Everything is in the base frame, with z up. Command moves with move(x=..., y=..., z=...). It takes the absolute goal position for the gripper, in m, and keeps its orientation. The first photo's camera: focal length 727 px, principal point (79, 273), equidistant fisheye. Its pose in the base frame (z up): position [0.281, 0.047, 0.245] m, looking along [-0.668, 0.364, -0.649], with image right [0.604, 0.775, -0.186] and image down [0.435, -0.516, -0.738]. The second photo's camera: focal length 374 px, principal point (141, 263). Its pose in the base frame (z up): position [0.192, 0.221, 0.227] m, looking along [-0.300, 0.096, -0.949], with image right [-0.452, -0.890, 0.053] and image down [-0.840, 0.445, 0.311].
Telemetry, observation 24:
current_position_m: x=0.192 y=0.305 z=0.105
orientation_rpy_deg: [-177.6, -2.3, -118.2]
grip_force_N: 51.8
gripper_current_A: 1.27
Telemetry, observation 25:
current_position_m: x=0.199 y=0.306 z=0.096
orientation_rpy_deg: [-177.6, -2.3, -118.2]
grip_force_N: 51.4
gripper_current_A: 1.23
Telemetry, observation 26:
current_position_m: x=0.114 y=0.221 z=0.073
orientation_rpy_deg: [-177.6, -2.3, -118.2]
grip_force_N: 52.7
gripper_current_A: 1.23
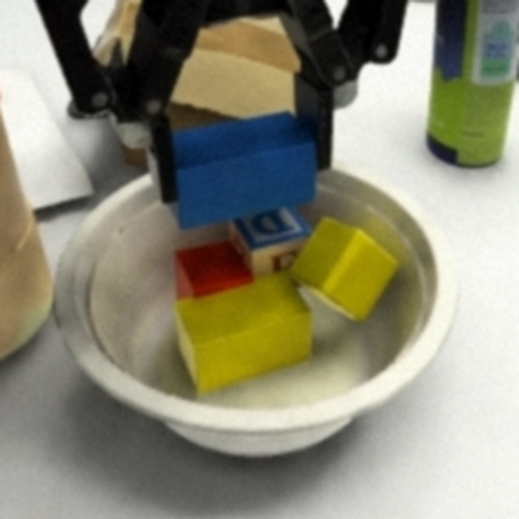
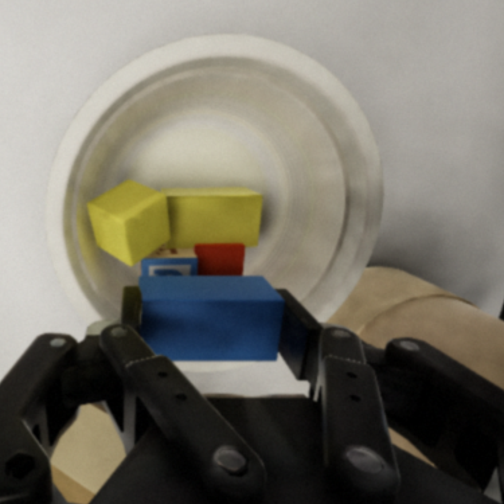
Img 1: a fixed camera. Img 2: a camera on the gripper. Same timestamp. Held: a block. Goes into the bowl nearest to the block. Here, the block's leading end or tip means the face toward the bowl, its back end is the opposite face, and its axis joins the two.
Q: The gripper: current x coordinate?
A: 0.114 m
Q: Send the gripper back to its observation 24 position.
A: move(x=0.192, y=0.305, z=0.105)
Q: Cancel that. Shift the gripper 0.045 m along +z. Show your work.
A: Now at x=0.114 y=0.221 z=0.073
Move by x=0.000 y=0.000 z=0.045
x: 0.114 + 0.000 = 0.114
y: 0.221 + 0.000 = 0.221
z: 0.073 + 0.045 = 0.118
Answer: move(x=0.114, y=0.221, z=0.118)
